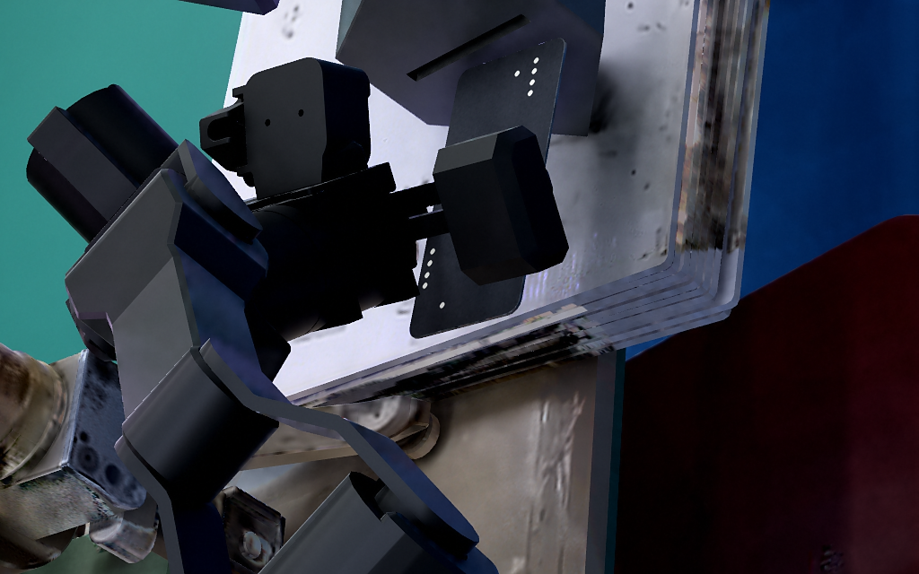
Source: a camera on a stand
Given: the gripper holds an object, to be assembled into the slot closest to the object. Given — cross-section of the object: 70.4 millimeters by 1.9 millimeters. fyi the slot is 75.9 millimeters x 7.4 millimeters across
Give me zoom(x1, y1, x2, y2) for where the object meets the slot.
zoom(350, 0, 910, 560)
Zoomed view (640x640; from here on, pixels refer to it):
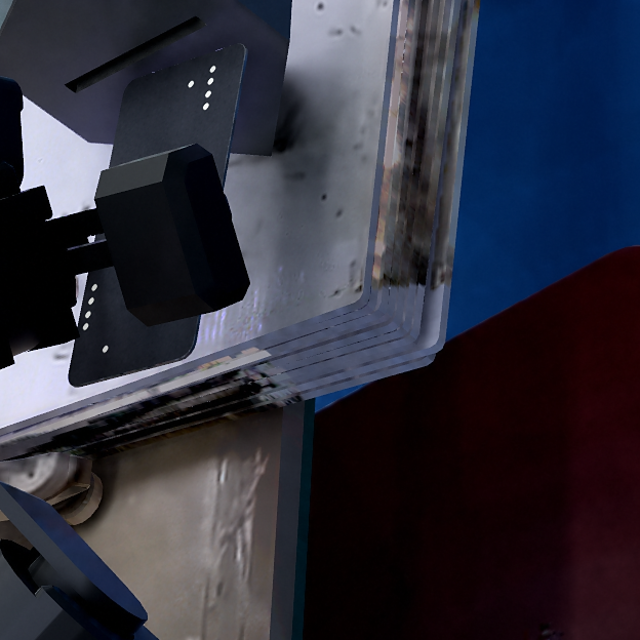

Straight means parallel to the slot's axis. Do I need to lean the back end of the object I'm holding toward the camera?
Yes.

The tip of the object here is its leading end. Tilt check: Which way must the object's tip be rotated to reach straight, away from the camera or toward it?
The tip must be rotated 8° away from the camera.

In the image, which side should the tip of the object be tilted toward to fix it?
Left

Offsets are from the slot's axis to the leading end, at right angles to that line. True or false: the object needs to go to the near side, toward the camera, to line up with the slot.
False

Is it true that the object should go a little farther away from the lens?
Yes

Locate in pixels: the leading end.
(186, 61)

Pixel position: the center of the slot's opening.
(134, 55)

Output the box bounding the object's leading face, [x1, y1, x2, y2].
[129, 40, 245, 81]

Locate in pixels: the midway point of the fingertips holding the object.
(153, 227)

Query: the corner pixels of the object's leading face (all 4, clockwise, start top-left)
(129, 79), (242, 40), (245, 43), (132, 81)

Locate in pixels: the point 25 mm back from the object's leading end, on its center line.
(177, 112)

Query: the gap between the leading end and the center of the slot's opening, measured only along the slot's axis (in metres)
0.0070

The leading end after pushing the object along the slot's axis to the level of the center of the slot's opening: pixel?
(187, 48)
